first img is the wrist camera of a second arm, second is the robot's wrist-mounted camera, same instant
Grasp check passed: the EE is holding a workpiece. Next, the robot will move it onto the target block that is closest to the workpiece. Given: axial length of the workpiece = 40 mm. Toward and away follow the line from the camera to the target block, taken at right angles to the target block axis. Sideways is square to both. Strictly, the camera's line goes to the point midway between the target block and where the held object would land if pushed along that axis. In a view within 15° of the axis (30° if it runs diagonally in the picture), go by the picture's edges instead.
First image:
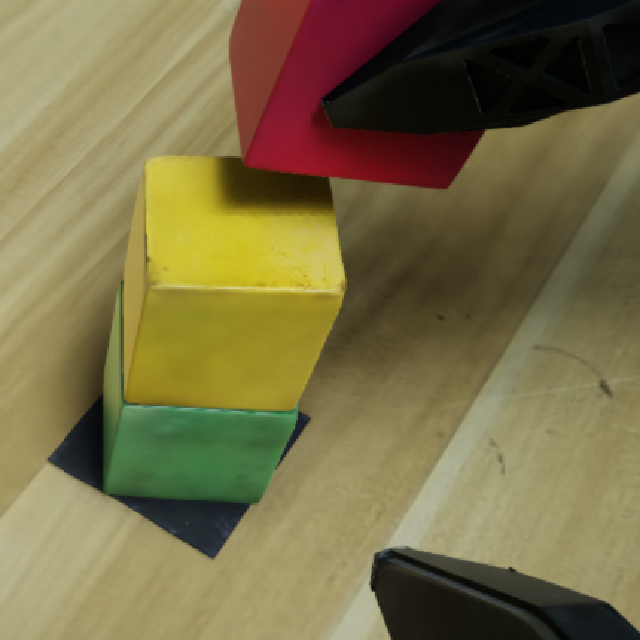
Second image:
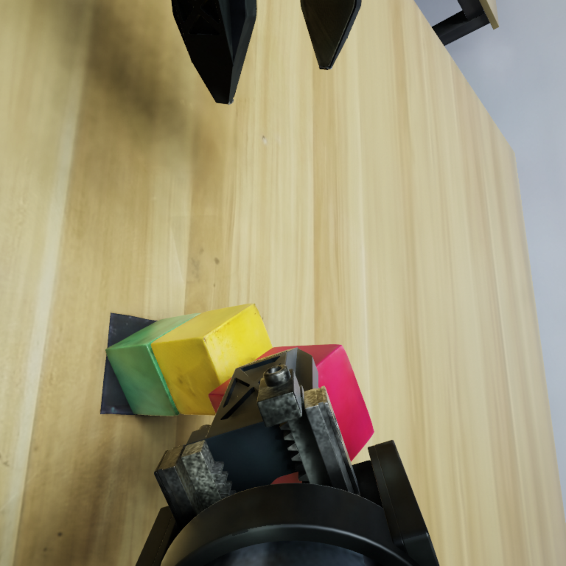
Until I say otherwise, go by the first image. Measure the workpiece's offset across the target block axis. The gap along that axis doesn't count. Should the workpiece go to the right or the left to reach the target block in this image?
The left
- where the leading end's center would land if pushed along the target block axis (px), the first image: x=313, y=163
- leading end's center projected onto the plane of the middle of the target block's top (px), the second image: x=237, y=409
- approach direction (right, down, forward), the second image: [-0.76, 0.16, 0.63]

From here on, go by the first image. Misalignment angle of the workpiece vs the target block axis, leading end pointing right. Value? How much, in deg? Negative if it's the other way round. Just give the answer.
-6

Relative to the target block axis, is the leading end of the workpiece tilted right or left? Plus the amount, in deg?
left, 6°
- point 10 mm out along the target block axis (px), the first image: x=251, y=181
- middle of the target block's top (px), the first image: x=240, y=218
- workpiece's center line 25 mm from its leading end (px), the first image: x=384, y=1
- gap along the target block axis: 12.9 mm
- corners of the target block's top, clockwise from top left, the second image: x=201, y=337, x=256, y=301, x=284, y=372, x=235, y=418
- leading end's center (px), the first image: x=330, y=113

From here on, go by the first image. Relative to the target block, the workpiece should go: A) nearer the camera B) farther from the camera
A

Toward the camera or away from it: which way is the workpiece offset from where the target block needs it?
Away
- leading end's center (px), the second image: x=259, y=409
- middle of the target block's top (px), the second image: x=246, y=356
